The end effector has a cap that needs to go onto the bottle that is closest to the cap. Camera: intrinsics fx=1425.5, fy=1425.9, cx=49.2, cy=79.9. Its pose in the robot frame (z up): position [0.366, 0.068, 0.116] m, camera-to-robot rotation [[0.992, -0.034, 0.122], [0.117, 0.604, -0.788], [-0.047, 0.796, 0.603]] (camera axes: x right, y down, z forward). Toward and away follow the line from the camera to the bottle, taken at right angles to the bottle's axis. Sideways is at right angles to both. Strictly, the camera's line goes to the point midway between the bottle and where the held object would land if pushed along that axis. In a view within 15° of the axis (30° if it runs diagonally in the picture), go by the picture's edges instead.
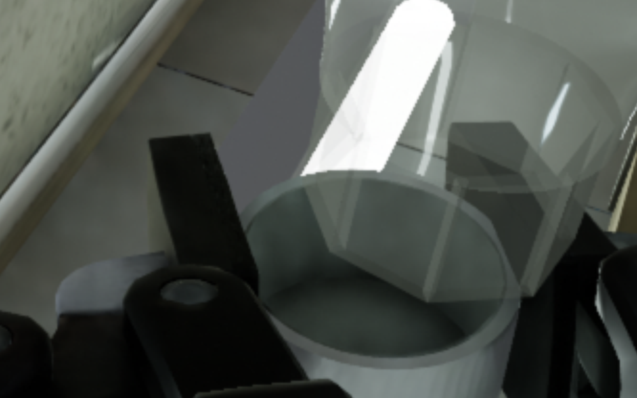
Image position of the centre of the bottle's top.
(435, 209)
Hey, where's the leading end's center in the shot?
(371, 260)
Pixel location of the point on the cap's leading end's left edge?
(229, 229)
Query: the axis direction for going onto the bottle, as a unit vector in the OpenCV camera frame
[0.05, -0.80, -0.60]
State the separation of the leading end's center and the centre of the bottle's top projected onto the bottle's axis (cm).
1.43
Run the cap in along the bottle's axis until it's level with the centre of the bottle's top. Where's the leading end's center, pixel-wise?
(398, 155)
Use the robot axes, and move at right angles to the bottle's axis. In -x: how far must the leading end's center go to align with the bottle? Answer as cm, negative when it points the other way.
-0.11
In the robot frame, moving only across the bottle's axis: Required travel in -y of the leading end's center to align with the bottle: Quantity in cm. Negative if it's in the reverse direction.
-0.79
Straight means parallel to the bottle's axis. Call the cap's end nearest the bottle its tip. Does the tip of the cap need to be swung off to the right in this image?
Yes.
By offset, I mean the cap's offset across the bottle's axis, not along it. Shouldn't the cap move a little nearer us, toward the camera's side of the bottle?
Yes
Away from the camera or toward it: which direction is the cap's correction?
Toward the camera.
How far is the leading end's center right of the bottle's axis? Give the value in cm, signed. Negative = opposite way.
-0.46
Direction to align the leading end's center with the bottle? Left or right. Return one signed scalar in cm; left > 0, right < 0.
-0.46
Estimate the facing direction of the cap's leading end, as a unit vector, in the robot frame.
[-0.07, -0.03, -1.00]
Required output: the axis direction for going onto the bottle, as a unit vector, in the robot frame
[0.00, 0.00, -1.00]
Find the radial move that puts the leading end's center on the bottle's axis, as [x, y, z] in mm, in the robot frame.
[1.1, 7.9, 0.0]
